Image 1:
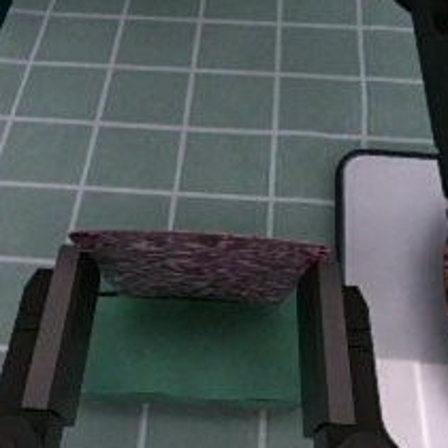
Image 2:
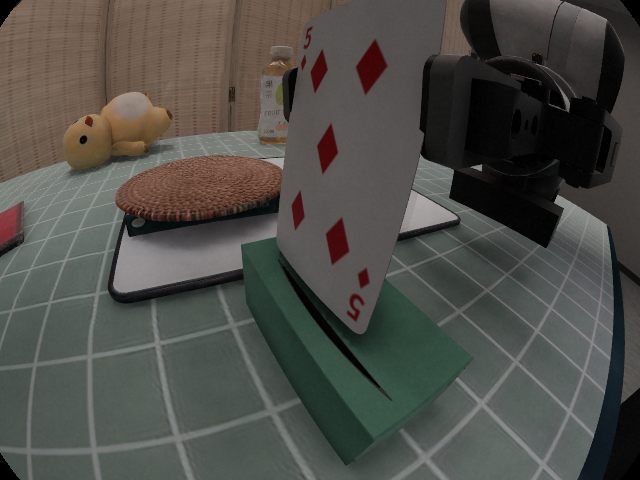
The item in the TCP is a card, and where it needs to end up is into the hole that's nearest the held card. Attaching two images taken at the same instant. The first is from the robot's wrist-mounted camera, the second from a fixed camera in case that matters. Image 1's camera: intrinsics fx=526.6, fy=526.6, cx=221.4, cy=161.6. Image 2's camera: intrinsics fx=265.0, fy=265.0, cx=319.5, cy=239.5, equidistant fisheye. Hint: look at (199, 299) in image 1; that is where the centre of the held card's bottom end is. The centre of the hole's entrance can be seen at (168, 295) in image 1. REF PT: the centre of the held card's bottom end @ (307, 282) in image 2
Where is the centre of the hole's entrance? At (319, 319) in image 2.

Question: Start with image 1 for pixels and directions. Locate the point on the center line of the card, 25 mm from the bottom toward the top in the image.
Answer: (199, 287)
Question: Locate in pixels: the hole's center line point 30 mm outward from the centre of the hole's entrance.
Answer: (158, 270)
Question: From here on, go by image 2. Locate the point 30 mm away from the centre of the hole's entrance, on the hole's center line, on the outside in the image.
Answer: (331, 235)
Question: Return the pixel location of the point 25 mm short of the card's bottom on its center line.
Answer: (319, 210)
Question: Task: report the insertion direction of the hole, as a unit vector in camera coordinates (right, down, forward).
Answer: [-0.10, 0.84, 0.53]
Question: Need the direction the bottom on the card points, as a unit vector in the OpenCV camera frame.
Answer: [-0.15, 0.89, 0.44]
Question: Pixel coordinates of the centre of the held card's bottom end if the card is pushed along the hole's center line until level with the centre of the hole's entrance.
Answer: (306, 292)
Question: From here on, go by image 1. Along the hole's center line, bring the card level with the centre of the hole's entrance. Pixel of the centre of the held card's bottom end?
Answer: (200, 302)
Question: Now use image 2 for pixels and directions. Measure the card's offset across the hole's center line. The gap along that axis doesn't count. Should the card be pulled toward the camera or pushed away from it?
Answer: pulled
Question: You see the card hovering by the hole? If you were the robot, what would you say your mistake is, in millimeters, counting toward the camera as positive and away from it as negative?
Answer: -11.1 mm
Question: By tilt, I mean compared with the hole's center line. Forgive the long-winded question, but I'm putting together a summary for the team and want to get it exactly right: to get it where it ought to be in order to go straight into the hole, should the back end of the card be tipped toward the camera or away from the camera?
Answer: Toward
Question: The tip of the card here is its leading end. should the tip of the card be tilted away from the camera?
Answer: yes
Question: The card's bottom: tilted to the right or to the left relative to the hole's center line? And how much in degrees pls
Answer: left, 3 degrees
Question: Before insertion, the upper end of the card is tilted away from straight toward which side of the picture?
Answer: Right
